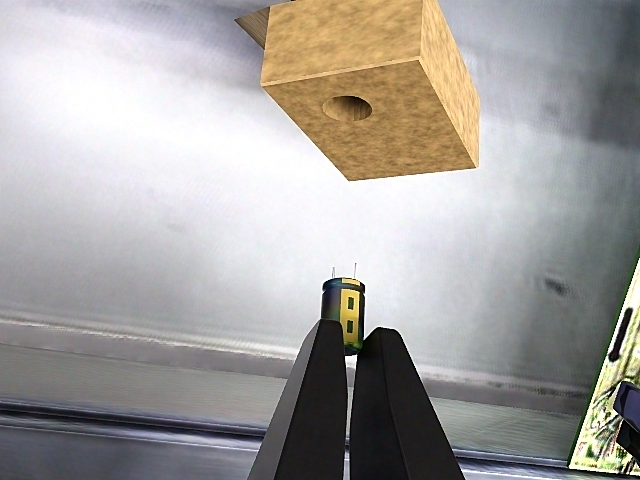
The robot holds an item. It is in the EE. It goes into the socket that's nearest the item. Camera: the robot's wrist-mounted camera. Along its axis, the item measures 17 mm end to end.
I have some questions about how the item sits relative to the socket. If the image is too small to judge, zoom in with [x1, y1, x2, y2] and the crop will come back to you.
[120, 50, 470, 400]
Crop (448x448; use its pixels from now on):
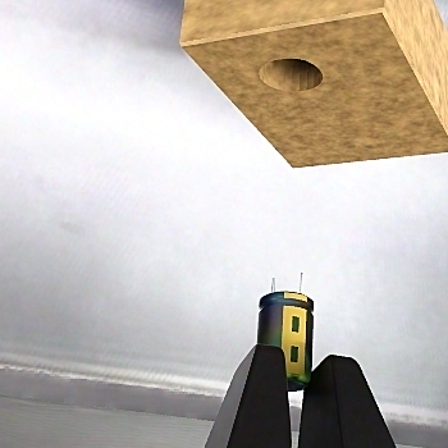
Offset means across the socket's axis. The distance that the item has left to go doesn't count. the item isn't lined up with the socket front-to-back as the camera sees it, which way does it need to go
forward, toward the camera
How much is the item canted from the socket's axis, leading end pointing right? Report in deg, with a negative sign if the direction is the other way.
-1.7
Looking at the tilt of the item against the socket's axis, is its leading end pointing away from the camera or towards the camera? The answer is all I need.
away
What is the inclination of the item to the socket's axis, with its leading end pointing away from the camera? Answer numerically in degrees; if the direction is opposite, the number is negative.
6.1
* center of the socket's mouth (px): (291, 75)
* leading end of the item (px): (287, 275)
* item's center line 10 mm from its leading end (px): (285, 336)
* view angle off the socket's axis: 60.1°
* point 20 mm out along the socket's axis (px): (281, 193)
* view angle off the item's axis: 66.2°
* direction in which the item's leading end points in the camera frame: [0.06, -0.90, 0.43]
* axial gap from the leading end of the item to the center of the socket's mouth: 0.0299 m
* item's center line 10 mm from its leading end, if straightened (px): (282, 338)
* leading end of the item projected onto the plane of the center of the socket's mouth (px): (301, 102)
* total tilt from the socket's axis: 6.3°
